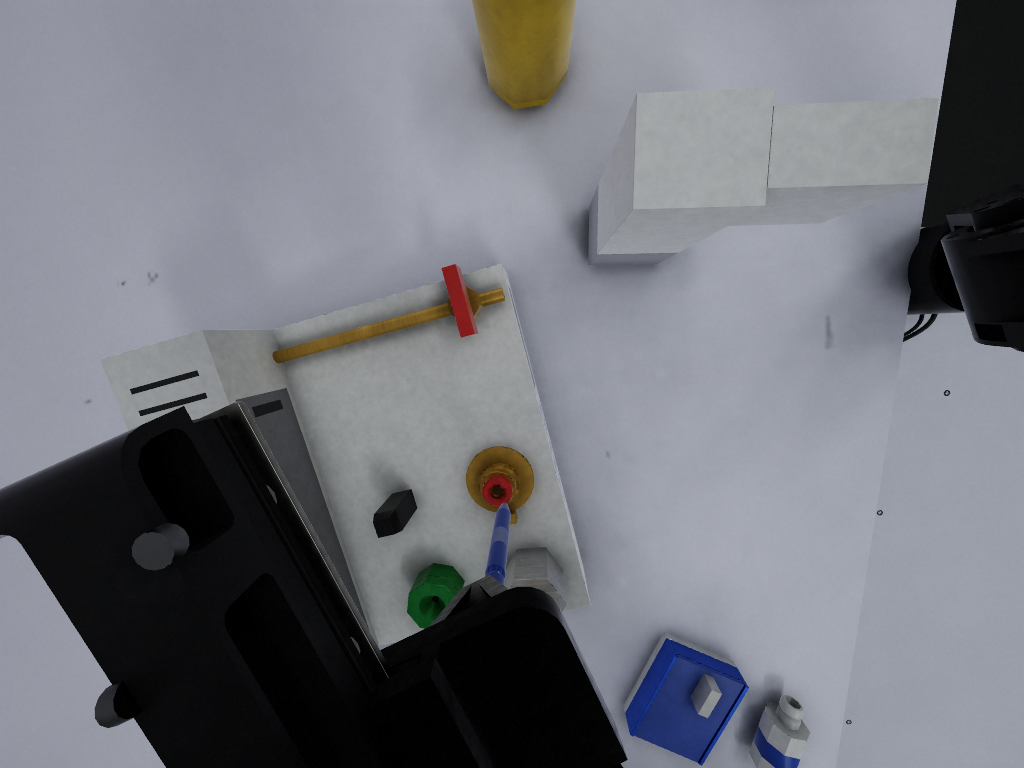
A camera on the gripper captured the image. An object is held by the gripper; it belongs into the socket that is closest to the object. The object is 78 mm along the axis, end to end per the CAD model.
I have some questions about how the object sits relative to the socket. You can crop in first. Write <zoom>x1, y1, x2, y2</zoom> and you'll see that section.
<zoom>470, 460, 570, 560</zoom>
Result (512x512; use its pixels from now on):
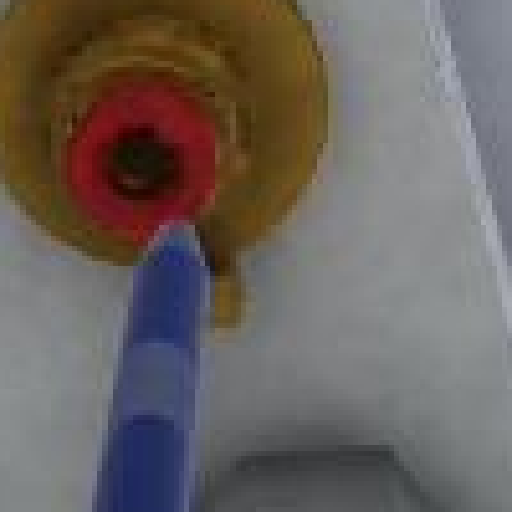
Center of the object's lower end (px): (177, 232)
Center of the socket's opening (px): (138, 168)
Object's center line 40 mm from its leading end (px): (147, 449)
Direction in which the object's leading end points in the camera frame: [0.04, -0.14, 0.99]
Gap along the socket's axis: 22.8 mm
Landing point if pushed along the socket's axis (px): (193, 143)
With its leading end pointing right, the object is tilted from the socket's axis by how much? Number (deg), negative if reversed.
-1
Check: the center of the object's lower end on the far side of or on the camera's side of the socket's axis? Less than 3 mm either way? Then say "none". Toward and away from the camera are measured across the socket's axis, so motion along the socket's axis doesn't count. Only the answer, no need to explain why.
Camera's side
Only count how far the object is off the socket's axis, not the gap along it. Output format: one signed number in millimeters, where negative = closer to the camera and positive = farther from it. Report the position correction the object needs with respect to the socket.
4.6
